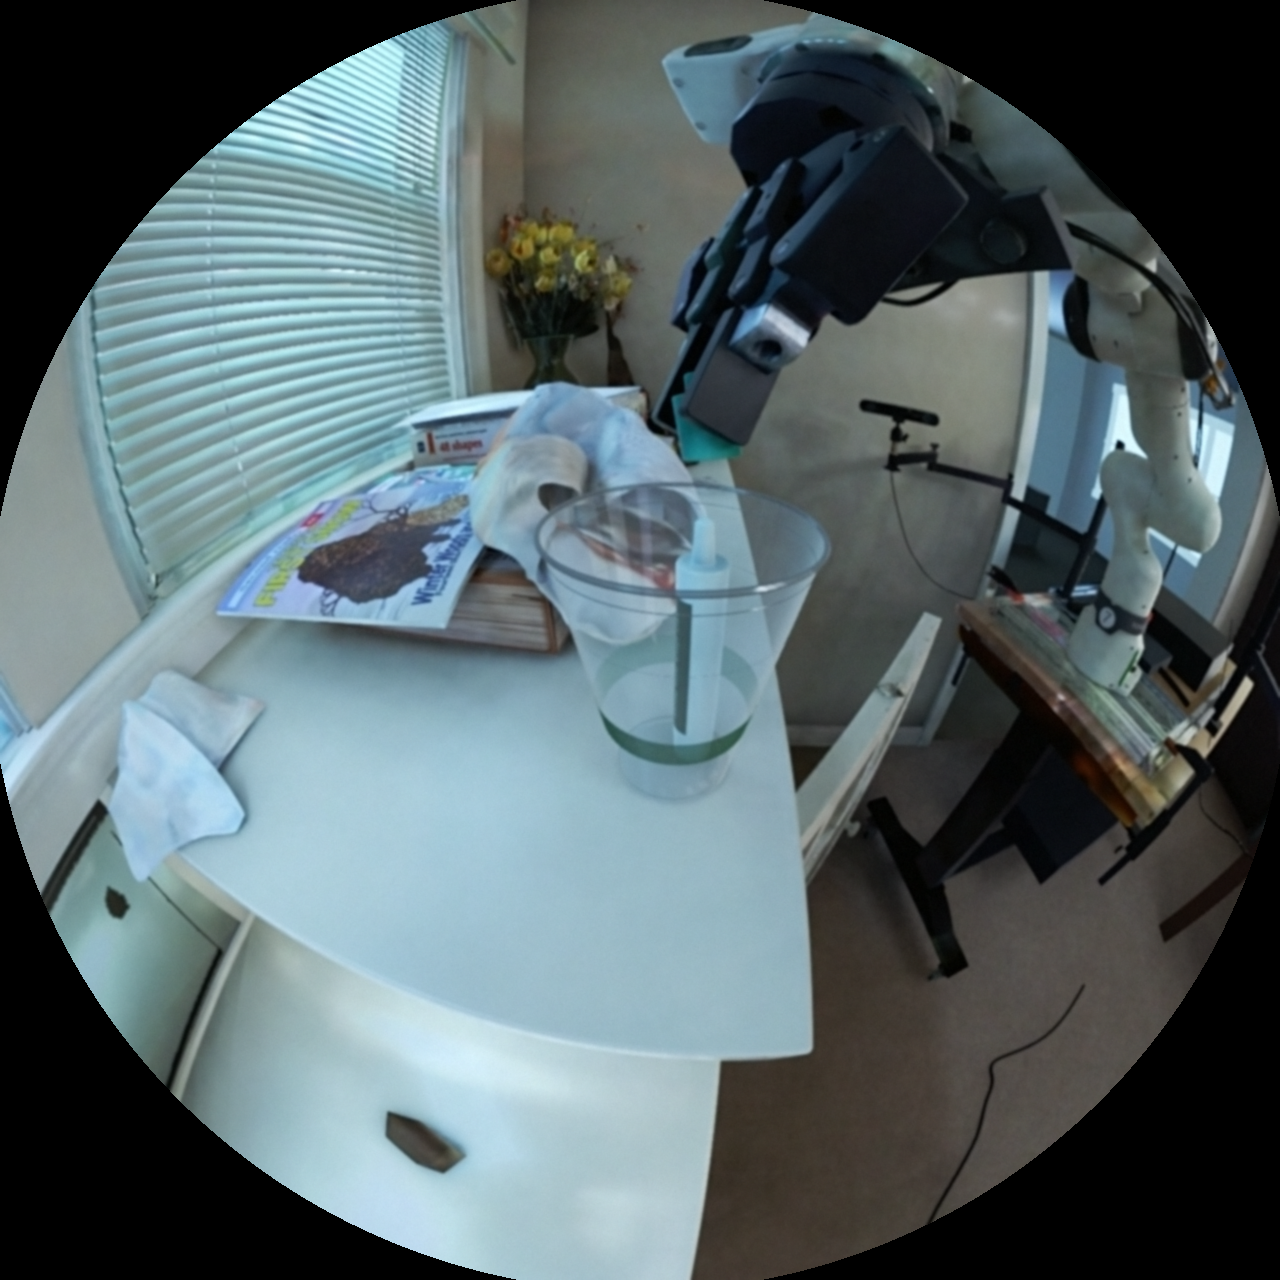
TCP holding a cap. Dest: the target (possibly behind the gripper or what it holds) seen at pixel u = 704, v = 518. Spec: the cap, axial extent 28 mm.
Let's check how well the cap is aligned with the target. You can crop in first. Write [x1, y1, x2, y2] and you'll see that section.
[670, 440, 790, 560]
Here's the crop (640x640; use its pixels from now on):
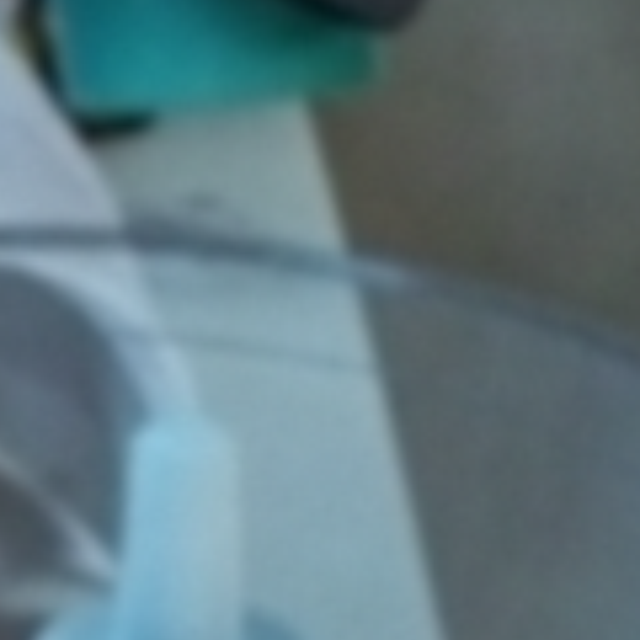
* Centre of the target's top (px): [186, 419]
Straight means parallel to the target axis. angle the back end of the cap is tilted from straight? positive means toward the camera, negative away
-9.6°
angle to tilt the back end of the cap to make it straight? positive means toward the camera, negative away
+9.6°
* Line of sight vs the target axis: 70.1°
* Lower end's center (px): [226, 100]
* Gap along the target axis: 19.1 mm
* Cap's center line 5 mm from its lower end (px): [216, 16]
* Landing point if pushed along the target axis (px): [212, 402]
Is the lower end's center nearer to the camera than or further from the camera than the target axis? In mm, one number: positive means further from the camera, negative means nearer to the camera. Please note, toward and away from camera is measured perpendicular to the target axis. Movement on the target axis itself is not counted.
3.4
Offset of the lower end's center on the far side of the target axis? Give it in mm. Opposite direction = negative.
3.4
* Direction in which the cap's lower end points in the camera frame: [0.14, 0.90, 0.41]
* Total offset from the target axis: 3.7 mm
